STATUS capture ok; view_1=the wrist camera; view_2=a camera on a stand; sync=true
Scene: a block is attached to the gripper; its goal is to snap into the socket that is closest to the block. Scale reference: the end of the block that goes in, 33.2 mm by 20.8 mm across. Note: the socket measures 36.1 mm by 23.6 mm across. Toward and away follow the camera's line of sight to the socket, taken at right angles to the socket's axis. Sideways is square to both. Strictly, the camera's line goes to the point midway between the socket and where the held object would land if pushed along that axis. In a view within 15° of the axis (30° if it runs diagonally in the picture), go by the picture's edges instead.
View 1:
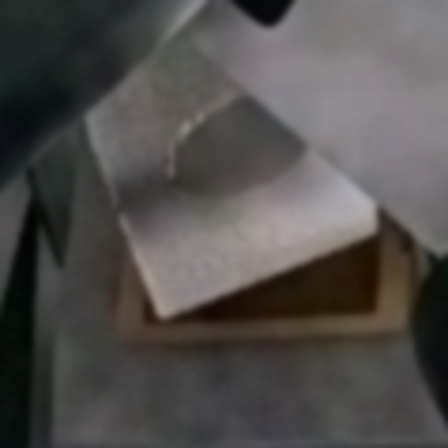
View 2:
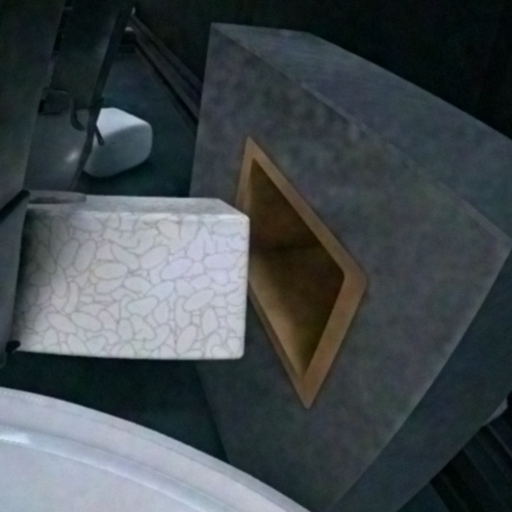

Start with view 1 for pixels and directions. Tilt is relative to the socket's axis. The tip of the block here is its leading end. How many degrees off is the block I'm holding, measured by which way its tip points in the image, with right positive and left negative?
-12°
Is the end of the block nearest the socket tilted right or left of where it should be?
left
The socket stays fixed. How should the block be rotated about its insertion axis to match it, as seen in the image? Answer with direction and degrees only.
clockwise 27 degrees
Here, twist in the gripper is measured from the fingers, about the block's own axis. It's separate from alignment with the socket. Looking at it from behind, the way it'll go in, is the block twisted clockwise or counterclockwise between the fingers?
counterclockwise
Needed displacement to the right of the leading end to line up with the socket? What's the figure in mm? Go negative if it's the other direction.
-0.1
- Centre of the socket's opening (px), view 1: (263, 246)
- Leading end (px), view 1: (245, 220)
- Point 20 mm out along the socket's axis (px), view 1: (216, 182)
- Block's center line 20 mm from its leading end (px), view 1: (227, 141)
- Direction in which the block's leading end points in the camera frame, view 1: [0.12, 0.62, 0.78]
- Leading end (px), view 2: (231, 265)
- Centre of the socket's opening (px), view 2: (277, 262)
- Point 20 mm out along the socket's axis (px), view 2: (165, 271)
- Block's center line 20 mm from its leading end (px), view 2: (112, 263)
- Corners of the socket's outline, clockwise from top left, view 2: (253, 156), (346, 275), (301, 382), (234, 253)
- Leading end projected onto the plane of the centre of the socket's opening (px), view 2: (276, 261)
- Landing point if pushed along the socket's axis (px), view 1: (264, 246)
